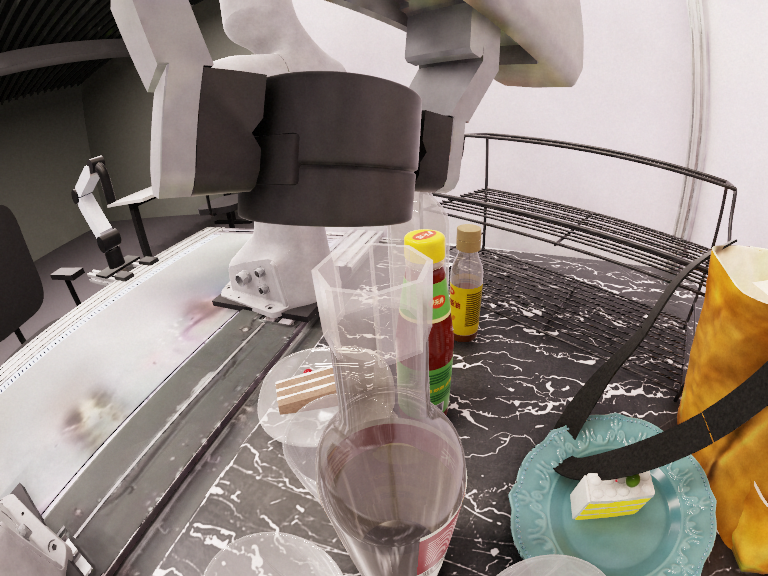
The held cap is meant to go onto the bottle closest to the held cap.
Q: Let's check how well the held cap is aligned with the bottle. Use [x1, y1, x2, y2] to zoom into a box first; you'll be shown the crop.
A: [100, 0, 500, 400]
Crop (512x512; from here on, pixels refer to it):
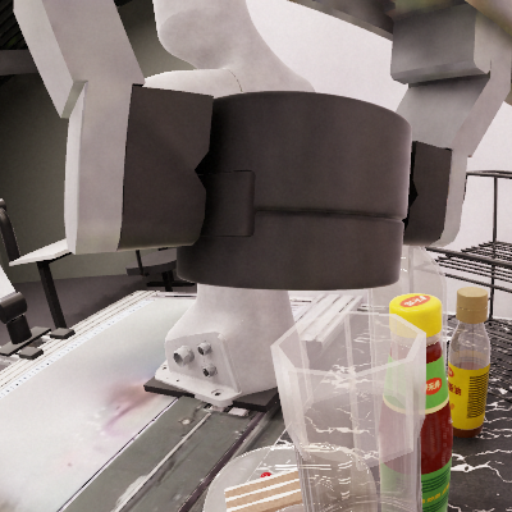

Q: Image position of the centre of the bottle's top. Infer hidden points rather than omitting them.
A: (348, 339)

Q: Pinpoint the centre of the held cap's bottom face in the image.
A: (288, 273)

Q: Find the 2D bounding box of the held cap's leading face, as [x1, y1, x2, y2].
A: [176, 262, 399, 291]

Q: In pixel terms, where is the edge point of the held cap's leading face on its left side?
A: (181, 272)

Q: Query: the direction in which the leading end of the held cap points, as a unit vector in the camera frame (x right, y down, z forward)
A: [-0.07, 0.94, 0.33]

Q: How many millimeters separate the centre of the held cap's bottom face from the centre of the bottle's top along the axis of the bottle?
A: 16.7 mm

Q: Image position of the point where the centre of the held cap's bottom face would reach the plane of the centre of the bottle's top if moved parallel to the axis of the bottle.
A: (301, 370)

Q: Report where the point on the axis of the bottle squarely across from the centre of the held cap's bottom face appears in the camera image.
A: (341, 252)

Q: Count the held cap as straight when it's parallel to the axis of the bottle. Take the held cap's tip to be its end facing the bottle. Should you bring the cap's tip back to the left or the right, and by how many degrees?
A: The right, 9°

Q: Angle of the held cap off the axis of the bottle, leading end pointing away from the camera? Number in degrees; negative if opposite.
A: -9

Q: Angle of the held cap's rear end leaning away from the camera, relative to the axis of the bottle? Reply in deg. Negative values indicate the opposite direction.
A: +9

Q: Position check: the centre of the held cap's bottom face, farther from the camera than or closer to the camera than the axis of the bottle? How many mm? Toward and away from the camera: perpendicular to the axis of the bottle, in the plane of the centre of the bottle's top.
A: closer, 10.2 mm

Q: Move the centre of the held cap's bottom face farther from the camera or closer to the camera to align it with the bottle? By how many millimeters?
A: farther, 10.2 mm
